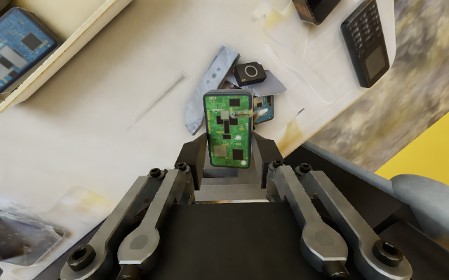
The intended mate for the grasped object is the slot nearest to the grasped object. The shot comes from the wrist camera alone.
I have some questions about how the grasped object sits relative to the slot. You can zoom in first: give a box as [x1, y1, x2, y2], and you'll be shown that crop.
[150, 50, 300, 200]
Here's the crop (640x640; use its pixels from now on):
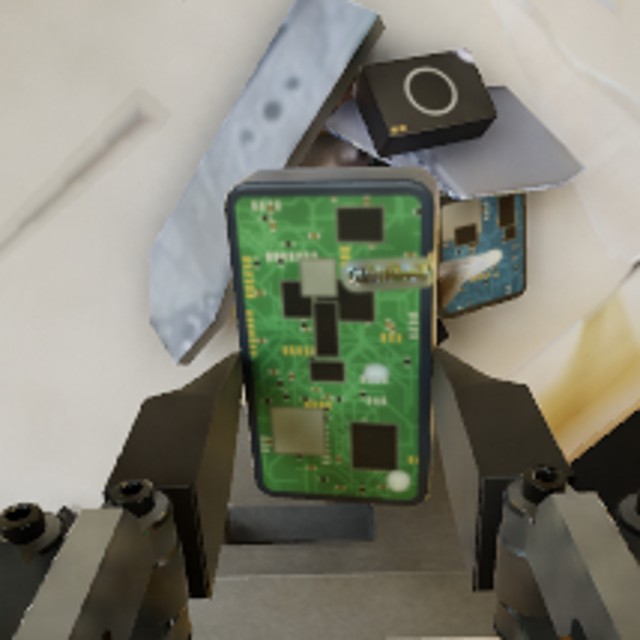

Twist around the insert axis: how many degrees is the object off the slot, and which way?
9°, clockwise

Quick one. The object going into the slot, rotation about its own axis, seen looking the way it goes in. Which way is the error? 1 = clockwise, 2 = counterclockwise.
1

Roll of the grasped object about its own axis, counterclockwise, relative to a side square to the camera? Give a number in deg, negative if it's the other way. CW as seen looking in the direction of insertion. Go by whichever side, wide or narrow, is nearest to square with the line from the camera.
-10

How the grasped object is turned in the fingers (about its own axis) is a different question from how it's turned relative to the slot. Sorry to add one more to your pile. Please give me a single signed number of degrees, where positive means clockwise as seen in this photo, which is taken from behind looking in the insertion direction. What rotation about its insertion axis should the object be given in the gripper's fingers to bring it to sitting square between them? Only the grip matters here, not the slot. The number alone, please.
-10

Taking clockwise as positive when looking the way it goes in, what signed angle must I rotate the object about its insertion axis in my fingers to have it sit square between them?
-10°

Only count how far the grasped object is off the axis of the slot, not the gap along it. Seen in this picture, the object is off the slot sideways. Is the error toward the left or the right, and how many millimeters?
Toward the right, 12.7 mm

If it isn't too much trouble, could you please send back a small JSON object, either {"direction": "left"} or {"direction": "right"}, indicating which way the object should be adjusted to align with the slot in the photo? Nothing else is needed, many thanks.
{"direction": "left"}

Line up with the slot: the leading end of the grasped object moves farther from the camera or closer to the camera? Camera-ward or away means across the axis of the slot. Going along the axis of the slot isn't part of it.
Farther

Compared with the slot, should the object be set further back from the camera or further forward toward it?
Further back
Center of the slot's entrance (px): (295, 523)
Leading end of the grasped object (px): (344, 486)
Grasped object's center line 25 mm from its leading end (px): (340, 392)
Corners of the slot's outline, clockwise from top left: (222, 507), (373, 503), (376, 541), (213, 545)
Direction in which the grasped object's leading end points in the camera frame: [0.05, 0.89, 0.45]
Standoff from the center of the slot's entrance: 19.7 mm
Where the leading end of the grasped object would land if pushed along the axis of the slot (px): (348, 551)
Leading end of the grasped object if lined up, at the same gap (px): (290, 460)
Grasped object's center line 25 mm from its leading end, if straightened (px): (340, 392)
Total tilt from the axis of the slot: 0°
